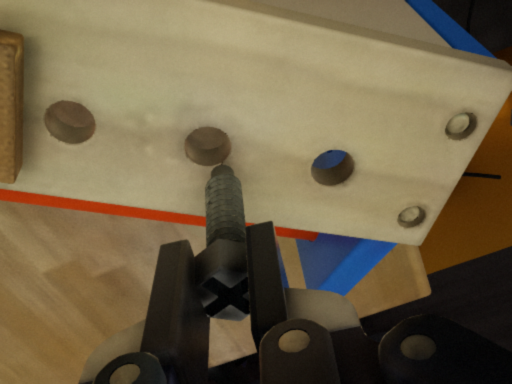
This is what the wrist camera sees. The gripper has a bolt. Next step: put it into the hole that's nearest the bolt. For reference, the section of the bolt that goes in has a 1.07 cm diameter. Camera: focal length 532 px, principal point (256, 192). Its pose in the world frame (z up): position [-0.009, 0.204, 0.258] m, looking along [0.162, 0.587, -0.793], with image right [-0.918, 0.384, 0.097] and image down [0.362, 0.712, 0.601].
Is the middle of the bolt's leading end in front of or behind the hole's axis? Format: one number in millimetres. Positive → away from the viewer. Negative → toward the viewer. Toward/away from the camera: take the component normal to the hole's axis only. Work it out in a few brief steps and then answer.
Leading end at (222, 173), hole at (208, 147)
Gap along the axis ≈ 0.4 mm
Pushed straight in, it lands at (222, 172)
Its miss has a component of 26.1 px away from the viewer
Scale that way ≈ 2.71 px/mm
Offset = 26.1 / 2.71 = 9.6 mm
So: 9.6
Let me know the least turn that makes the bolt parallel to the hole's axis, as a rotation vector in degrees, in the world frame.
[-1, 0, 0]
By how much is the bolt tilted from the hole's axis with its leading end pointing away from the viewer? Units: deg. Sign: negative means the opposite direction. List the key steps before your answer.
Leading end at (222, 173)
50 mm back along its center line: (230, 292)
If it were straight, that would be at (232, 293)
The difference has a component of 1.3 px toward the viewer
At about 2.86 px/mm, that's 1.3 / 2.86 = 0.5 mm
Its tail end leans asin(0.5 / 50) = 1° that way, so its leading end points away from the viewer
So: 1
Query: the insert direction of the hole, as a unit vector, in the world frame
[0.00, 0.00, -1.00]
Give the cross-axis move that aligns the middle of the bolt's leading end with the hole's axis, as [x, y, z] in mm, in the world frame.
[0.0, -10.4, 0.0]
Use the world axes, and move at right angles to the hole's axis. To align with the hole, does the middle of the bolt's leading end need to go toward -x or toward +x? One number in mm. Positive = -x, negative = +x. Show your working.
Move to the right ≈ -3.9 mm, along [-0.93, 0.38, 0.00]
Move away from the viewer ≈ -9.6 mm, along [0.38, 0.93, 0.00]
x: -3.9 × -0.93 + -9.6 × 0.38 = 0.0 mm
So: 0.0
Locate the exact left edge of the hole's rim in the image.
(184, 149)
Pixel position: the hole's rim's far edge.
(209, 166)
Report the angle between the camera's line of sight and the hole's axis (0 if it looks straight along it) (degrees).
32
